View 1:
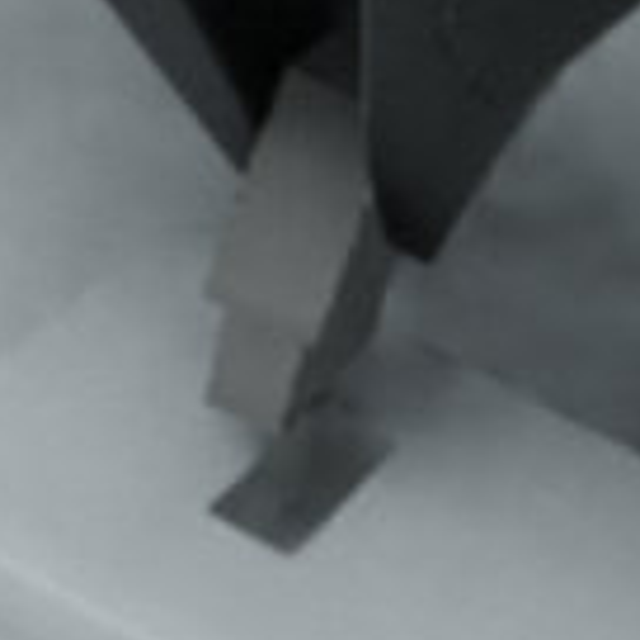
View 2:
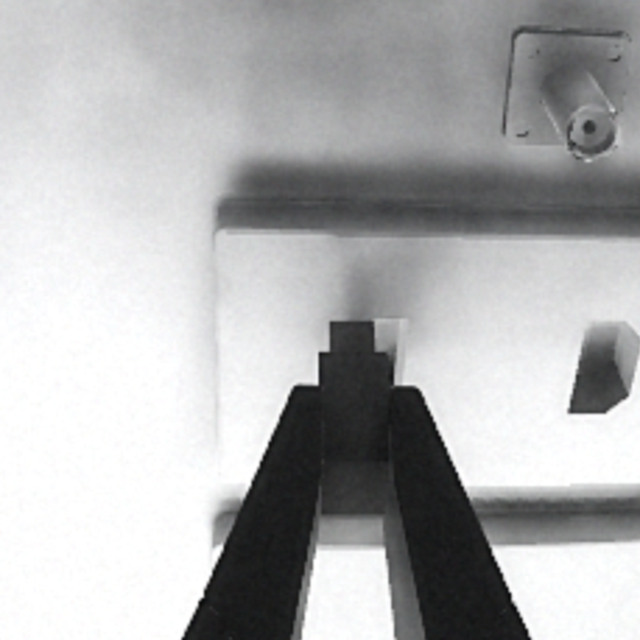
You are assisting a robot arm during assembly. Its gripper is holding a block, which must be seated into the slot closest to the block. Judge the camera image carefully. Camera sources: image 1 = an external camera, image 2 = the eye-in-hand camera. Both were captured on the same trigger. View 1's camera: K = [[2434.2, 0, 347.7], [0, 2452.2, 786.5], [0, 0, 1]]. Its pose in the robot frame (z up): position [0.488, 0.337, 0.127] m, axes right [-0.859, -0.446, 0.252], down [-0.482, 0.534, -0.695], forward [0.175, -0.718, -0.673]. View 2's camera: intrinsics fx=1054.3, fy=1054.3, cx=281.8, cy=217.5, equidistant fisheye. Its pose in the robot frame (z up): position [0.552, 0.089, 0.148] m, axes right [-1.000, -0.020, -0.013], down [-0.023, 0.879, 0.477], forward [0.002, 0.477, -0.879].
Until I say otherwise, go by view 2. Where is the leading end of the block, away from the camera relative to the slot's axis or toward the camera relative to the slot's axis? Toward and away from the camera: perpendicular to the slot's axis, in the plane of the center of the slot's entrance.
toward

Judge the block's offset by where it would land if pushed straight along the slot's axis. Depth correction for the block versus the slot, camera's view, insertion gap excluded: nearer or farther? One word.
farther

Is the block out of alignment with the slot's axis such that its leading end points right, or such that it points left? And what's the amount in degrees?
right, 1°

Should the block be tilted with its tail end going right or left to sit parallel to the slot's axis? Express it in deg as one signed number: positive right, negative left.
1

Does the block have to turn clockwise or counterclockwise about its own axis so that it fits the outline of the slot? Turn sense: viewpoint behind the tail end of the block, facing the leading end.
clockwise

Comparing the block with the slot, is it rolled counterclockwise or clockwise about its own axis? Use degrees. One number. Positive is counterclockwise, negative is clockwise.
3

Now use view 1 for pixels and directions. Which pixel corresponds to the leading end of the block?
(292, 367)

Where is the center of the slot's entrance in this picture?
(307, 475)

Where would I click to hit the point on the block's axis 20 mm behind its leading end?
(351, 140)

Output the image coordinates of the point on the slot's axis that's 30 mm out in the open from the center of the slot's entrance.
(410, 138)

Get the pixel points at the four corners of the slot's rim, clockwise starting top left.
(205, 509), (322, 400), (402, 442), (290, 556)

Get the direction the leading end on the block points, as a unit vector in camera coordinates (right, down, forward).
[-0.23, 0.70, 0.67]

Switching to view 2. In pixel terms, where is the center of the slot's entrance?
(380, 370)

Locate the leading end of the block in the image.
(351, 371)

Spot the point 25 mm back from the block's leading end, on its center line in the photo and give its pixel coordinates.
(354, 485)

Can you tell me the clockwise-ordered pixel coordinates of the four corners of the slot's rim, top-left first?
(359, 318), (409, 319), (398, 418), (352, 417)

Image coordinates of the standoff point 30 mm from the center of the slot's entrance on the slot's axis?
(393, 502)

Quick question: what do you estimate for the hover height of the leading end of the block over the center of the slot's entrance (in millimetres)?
5.6 mm

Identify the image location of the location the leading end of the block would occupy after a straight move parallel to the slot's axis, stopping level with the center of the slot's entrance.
(349, 349)

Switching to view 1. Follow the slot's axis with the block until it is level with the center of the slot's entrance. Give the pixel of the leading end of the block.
(275, 424)

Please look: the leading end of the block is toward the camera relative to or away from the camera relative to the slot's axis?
away
